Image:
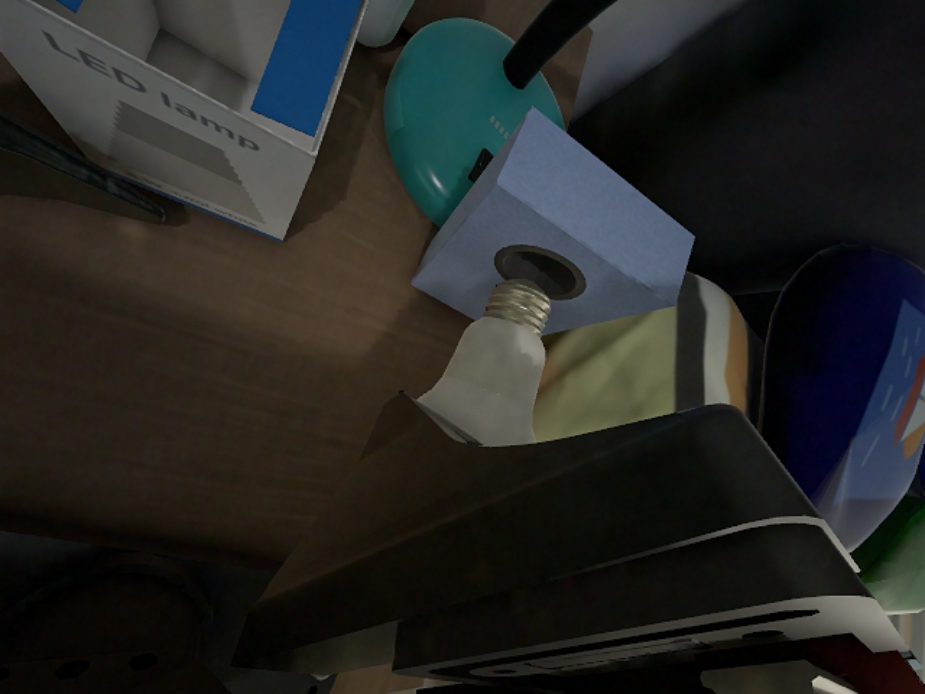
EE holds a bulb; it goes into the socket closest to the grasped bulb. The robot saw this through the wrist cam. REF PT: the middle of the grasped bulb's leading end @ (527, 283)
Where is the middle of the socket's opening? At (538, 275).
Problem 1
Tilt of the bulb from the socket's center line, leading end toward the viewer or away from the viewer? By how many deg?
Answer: Toward, 6°
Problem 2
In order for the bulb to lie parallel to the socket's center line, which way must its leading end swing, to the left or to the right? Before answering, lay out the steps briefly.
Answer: Leading end at (527, 283)
50 mm back along its center line: (486, 394)
If it were straight, that would be at (482, 392)
The difference has a component of 4.1 px to the right
At about 2.54 px/mm, that's 4.1 / 2.54 = 1.6 mm
Its tail end leans asin(1.6 / 50) = 2° that way, so its leading end points to the left
=> Right
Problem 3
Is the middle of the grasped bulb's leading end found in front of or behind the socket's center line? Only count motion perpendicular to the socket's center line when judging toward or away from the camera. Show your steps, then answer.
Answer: Leading end at (527, 283), socket at (538, 275)
Gap along the axis ≈ 1.0 mm
Pushed straight in, it lands at (528, 281)
Its miss has a component of 9.3 px away from the viewer
Scale that way ≈ 1.18 px/mm
Offset = 9.3 / 1.18 = 7.9 mm
=> Behind
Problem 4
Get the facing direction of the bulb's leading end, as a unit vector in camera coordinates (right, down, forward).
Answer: [0.36, -0.92, 0.14]
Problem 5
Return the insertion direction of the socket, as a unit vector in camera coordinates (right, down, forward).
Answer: [0.39, -0.89, 0.24]
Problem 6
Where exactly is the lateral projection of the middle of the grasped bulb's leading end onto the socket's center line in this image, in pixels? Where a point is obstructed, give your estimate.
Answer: (537, 277)
